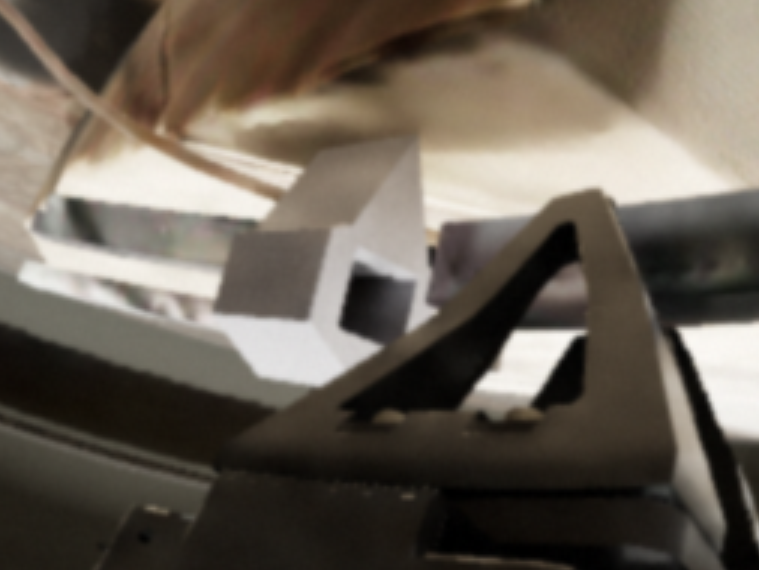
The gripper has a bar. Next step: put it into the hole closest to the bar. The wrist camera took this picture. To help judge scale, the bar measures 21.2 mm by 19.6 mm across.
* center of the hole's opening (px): [379, 300]
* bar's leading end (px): [461, 277]
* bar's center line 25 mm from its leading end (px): [559, 273]
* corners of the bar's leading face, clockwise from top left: [442, 219], [494, 254], [480, 332], [424, 303]
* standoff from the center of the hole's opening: 30.5 mm
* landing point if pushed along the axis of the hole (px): [367, 279]
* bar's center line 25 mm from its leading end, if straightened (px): [556, 273]
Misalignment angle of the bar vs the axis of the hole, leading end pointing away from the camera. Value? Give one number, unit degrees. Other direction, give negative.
-3
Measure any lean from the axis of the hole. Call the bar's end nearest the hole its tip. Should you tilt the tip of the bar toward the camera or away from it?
away
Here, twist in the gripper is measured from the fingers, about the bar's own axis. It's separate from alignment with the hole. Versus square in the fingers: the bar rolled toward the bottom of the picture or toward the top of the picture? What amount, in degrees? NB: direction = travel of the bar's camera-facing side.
21° down
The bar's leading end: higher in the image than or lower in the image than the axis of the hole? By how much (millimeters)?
5.5 mm higher
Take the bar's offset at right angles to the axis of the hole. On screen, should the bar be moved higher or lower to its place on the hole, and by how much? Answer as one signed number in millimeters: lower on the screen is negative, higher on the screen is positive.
-5.5 mm
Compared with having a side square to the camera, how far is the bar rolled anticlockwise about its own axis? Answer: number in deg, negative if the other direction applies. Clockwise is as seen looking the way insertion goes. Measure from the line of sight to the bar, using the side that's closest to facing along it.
-21
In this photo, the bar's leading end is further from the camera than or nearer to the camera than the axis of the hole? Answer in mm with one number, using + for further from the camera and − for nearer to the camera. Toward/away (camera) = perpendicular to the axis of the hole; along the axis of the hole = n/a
-4.3
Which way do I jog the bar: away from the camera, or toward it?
away
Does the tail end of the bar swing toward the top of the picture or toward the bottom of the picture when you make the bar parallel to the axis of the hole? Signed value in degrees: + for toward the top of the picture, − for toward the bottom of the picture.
0
